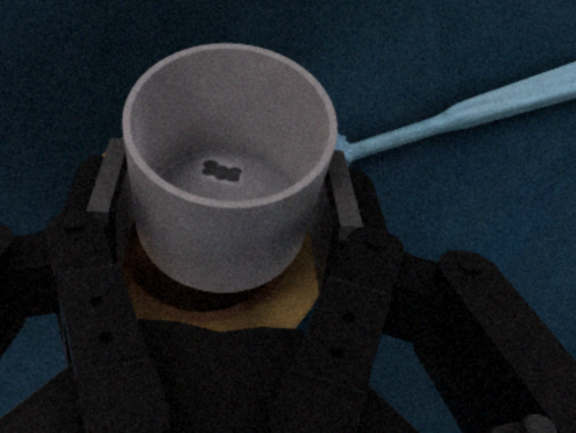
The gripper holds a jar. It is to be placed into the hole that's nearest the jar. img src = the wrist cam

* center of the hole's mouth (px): x=200, y=229
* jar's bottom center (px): x=220, y=220
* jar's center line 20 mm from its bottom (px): x=223, y=179
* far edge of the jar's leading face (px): x=228, y=155
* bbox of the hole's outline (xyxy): [116, 153, 284, 312]
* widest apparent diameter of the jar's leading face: 165 px
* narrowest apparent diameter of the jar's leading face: 139 px
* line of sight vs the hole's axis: 20°
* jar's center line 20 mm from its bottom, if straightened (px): x=224, y=193
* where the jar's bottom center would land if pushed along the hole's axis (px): x=218, y=229
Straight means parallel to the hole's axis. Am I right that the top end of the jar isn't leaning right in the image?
Yes
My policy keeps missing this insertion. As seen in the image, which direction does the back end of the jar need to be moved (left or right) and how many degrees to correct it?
Right, 2 degrees
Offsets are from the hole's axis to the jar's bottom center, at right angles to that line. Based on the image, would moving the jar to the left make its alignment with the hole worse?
No
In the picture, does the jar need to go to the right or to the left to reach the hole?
It needs to go to the left.
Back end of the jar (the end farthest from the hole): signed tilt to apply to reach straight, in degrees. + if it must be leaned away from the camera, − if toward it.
-11°
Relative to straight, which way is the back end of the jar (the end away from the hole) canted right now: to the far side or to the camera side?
Far side
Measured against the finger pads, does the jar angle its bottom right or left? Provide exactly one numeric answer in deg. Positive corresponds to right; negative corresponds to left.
0
